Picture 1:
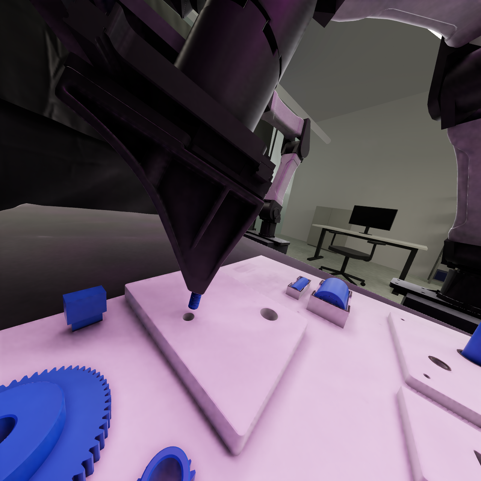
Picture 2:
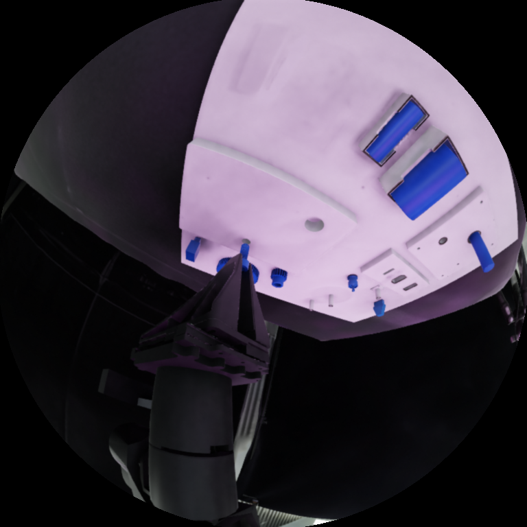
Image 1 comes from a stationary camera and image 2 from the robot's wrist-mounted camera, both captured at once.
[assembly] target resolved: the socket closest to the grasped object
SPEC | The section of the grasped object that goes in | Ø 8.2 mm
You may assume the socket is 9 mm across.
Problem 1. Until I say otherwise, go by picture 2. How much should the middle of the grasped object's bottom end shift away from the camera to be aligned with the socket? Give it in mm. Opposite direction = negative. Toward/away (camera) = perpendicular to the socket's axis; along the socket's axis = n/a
3
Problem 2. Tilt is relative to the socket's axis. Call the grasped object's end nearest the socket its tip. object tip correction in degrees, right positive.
5.1
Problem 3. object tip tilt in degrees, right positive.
-5.1
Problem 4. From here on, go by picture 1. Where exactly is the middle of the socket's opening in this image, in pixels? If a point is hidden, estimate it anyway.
(188, 316)
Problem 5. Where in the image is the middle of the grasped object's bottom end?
(193, 306)
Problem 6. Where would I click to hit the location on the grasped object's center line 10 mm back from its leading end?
(196, 296)
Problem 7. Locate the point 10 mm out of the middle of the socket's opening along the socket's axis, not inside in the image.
(189, 305)
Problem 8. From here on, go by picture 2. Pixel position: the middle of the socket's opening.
(246, 241)
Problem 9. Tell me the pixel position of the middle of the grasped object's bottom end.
(245, 246)
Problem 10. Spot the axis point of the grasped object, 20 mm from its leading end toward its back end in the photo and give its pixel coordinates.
(242, 262)
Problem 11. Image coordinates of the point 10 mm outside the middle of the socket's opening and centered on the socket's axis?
(243, 249)
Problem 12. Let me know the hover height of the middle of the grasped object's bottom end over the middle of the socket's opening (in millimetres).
8 mm
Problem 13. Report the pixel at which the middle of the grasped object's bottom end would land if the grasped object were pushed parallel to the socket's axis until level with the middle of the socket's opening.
(247, 240)
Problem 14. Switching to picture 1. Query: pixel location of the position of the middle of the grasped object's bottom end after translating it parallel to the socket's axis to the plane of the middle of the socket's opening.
(192, 315)
